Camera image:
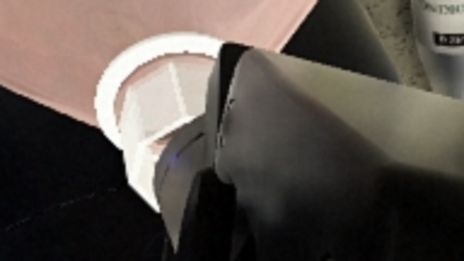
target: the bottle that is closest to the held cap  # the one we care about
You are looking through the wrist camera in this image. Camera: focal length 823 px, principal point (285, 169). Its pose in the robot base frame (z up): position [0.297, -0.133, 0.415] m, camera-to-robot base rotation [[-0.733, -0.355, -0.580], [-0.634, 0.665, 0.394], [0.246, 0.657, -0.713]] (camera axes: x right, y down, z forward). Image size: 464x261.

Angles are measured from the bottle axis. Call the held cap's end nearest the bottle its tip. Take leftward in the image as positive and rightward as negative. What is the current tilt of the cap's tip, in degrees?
5°
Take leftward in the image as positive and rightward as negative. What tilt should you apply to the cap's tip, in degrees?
-5°
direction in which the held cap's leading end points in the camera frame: [-0.34, -0.66, 0.67]
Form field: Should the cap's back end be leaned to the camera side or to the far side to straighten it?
The back end should be leaned 3° to the camera side.
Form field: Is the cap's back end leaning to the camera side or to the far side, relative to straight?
The back end leans 3° to the far side.
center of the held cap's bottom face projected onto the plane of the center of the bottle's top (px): (231, 136)
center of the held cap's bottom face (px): (241, 167)
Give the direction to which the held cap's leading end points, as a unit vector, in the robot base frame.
[0.09, 0.04, -0.99]
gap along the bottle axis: 8.8 mm
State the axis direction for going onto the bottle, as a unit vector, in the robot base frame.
[0.00, 0.00, -1.00]
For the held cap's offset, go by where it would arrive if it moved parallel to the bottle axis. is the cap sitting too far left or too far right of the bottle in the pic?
too far right
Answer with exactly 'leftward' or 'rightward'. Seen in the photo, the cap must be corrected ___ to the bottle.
leftward
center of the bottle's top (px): (196, 168)
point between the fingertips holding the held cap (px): (250, 150)
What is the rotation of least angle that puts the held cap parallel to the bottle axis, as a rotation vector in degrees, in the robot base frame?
[-2, 5, 0]
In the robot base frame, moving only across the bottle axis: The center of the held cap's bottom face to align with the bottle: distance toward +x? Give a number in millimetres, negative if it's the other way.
1.0
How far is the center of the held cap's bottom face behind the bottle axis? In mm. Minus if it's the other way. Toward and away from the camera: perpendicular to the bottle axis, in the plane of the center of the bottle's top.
-5.3
